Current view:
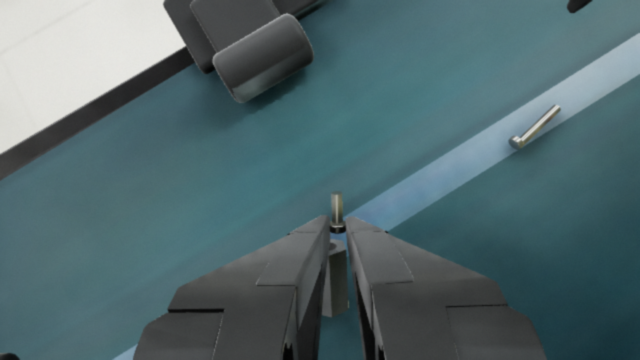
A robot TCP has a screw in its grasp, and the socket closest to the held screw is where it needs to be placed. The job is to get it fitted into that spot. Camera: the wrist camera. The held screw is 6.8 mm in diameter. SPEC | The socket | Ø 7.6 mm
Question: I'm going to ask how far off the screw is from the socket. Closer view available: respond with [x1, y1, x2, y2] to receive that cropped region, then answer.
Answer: [280, 160, 420, 300]
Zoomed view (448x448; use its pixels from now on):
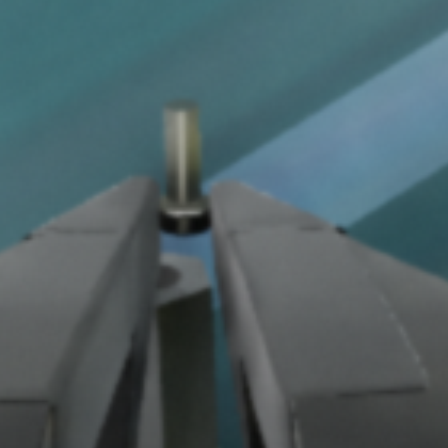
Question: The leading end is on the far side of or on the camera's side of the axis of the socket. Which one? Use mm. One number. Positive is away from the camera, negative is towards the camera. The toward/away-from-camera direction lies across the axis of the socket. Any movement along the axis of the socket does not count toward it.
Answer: -8.3
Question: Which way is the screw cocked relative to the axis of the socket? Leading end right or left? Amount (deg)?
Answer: Left, 1 degree
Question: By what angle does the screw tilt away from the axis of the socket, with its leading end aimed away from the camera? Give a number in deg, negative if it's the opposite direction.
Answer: 0
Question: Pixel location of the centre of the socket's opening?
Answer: (150, 276)
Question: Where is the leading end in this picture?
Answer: (185, 225)
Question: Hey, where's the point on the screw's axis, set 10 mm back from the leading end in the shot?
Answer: (183, 143)
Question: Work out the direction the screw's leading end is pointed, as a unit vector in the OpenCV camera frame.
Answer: [0.04, 0.95, 0.30]
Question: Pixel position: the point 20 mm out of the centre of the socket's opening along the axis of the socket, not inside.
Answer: (142, 122)
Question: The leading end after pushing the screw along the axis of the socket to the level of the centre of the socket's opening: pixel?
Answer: (188, 306)
